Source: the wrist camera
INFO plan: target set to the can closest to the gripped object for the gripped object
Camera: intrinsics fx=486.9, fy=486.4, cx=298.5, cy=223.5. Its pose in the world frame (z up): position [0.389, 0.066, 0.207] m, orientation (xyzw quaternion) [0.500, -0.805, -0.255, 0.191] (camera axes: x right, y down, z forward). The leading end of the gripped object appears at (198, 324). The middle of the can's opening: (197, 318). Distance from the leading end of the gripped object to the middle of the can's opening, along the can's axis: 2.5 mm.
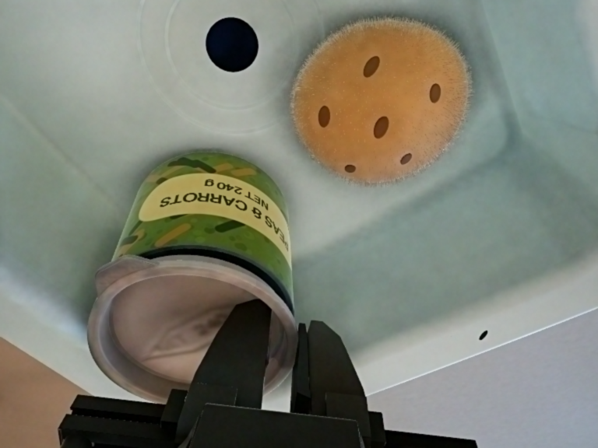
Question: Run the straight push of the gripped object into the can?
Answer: Yes. It's lined up and straight, so slide it straight in.
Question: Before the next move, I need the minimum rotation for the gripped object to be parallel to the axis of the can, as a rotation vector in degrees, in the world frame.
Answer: [0, -2, 0]
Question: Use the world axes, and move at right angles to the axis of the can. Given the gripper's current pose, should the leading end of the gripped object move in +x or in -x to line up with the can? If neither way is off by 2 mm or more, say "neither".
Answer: neither
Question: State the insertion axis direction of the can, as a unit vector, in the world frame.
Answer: [0.00, 0.00, -1.00]
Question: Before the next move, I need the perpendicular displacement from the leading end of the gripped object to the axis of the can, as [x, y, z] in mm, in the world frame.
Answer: [0.1, 0.4, 0.0]
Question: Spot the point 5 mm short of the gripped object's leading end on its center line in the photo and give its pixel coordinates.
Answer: (196, 336)
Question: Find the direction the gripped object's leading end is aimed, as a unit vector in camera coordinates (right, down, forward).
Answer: [-0.04, -0.58, 0.82]
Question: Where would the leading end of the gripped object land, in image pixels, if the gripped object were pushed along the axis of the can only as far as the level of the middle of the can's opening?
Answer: (199, 318)
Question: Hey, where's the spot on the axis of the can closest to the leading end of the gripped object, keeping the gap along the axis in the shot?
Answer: (197, 324)
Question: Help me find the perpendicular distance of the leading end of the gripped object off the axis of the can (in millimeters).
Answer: 0.4 mm
